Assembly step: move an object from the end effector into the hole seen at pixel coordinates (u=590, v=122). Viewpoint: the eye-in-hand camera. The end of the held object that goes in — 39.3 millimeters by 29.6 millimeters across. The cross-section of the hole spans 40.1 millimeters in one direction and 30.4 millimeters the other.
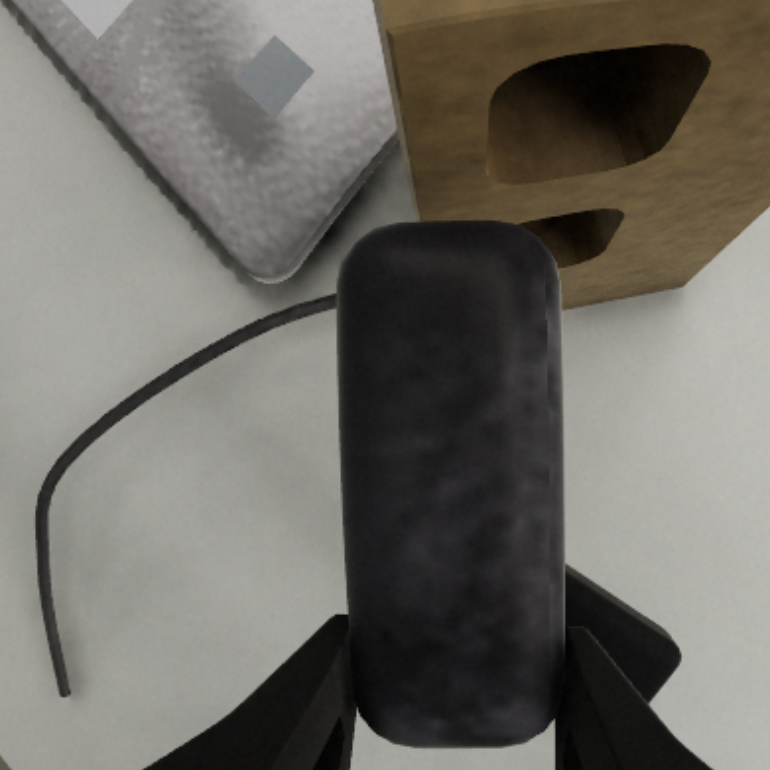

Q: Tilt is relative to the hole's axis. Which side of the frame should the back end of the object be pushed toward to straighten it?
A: Right
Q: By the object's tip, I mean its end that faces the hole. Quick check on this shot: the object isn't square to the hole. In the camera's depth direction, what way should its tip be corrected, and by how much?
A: Away from the camera, 6°
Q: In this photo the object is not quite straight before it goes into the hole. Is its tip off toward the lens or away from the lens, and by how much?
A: Toward the lens, 6°
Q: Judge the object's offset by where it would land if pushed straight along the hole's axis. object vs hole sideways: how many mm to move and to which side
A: 23.8 mm, right
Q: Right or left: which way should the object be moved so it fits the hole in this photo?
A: right
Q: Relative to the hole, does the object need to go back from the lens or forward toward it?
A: Forward toward the lens, 3.2 mm.
